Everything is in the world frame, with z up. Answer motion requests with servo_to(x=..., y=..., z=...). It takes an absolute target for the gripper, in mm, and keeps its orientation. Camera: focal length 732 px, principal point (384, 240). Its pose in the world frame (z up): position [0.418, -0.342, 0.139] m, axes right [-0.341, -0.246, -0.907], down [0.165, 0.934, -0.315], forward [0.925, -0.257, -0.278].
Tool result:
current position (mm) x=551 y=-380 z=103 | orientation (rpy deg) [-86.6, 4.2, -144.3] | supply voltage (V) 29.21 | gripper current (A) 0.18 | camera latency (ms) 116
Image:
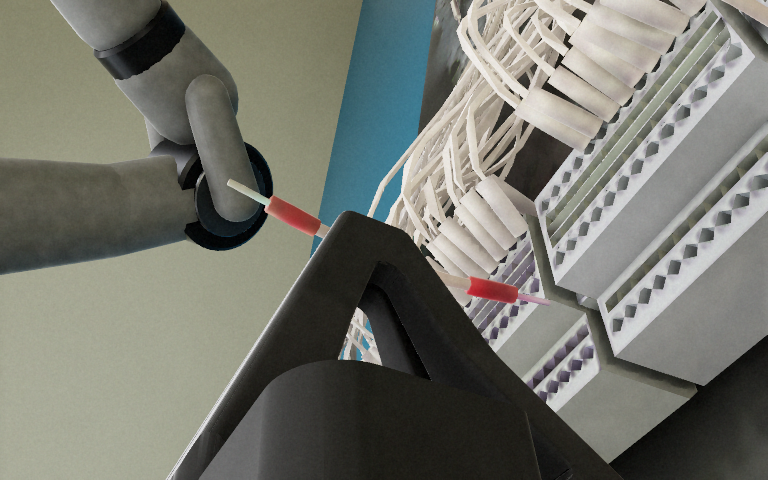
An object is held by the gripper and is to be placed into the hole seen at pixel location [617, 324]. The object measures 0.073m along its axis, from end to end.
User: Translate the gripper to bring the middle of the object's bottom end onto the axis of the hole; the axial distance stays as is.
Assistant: servo_to(x=557, y=-382, z=103)

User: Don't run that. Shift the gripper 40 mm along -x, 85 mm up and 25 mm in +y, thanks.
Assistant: servo_to(x=511, y=-355, z=188)
